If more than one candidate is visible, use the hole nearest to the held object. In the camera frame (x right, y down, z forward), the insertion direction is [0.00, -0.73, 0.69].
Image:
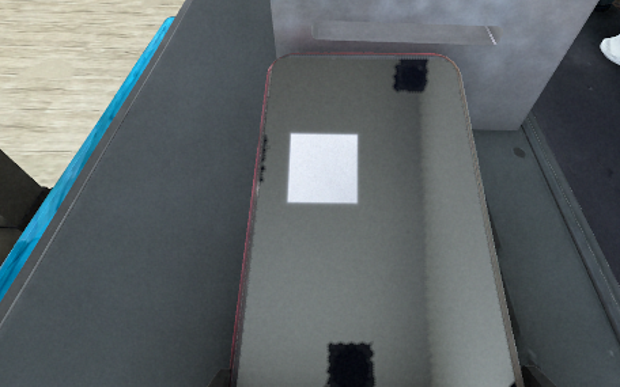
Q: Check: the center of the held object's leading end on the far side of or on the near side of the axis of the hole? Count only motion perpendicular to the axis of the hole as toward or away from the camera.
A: Far side
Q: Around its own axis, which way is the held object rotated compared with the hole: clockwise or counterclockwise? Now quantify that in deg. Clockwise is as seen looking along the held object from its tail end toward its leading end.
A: Counterclockwise, 1°
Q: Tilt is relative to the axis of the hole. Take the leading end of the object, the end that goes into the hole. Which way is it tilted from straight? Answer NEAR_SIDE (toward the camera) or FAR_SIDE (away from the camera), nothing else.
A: NEAR_SIDE
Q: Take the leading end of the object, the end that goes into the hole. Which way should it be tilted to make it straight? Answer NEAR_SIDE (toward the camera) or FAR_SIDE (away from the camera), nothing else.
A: FAR_SIDE
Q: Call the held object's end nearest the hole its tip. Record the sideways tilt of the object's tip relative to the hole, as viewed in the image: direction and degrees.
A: Right, 2°
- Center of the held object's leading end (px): [363, 55]
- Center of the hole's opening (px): [407, 33]
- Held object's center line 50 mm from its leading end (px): [370, 168]
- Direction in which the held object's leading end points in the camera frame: [-0.02, -0.88, 0.47]
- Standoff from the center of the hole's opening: 6 mm
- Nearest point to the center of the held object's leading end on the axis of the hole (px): [409, 41]
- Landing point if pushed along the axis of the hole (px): [362, 47]
